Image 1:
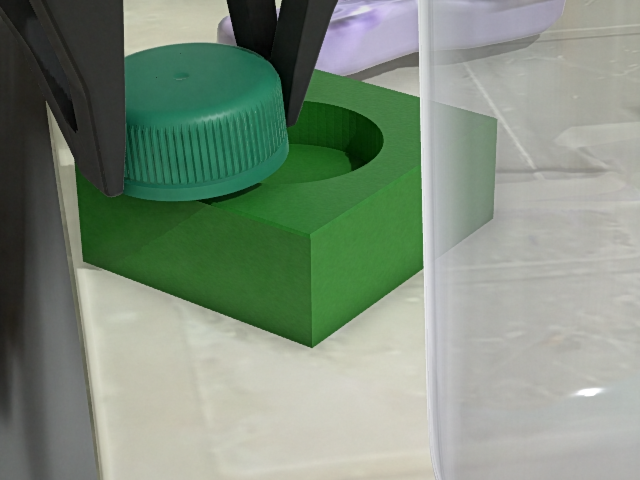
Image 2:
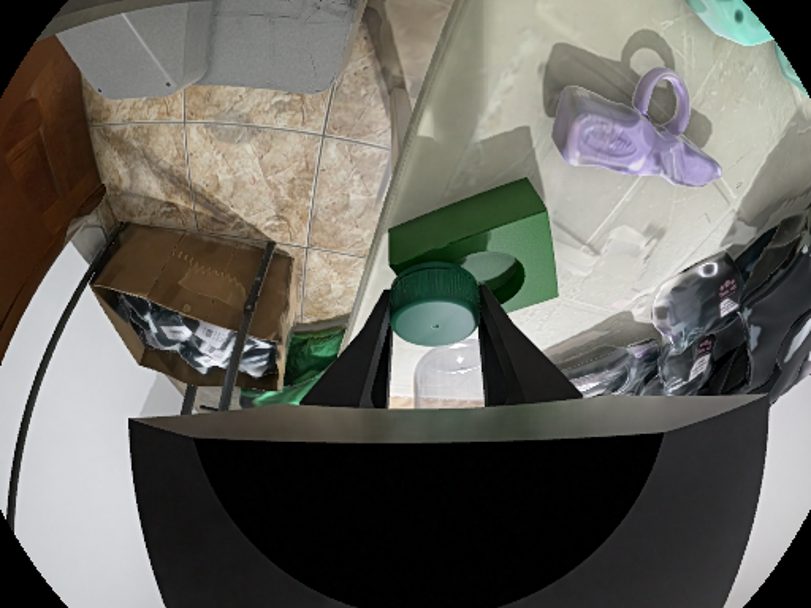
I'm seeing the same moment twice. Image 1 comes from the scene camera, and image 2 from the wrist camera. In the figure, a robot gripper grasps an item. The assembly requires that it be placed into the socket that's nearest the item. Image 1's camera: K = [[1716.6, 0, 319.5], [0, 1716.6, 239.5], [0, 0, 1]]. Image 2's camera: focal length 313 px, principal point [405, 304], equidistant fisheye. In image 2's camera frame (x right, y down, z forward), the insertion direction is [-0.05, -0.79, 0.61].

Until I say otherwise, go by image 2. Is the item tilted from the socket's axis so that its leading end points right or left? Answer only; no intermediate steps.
right
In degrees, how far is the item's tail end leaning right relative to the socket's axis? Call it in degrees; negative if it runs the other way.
-3.5
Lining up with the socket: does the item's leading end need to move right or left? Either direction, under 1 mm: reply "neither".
right
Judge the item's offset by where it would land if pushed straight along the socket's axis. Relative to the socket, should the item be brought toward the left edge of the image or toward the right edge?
It should be brought toward the right edge.
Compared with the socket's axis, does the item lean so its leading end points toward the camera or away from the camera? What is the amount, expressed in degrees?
away, 1.1 degrees
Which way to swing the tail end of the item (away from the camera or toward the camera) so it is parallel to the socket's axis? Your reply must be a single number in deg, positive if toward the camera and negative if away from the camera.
-1.1
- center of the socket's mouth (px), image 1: [284, 140]
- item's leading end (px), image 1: [191, 154]
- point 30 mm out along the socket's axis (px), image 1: [281, 15]
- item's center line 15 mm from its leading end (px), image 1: [184, 92]
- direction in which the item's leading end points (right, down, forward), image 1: [0.07, 0.87, 0.49]
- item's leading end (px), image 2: [434, 293]
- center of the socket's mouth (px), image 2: [481, 284]
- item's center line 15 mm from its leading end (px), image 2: [435, 318]
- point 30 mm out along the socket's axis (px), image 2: [494, 336]
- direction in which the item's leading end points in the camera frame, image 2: [0.02, -0.79, 0.61]
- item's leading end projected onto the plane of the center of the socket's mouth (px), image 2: [433, 289]
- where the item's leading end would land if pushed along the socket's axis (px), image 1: [192, 165]
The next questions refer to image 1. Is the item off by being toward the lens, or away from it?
Toward the lens, 11.9 mm.
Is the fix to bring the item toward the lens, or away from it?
Away from the lens, 11.9 mm.
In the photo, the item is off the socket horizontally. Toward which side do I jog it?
The right side
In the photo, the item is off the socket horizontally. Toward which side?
The left side
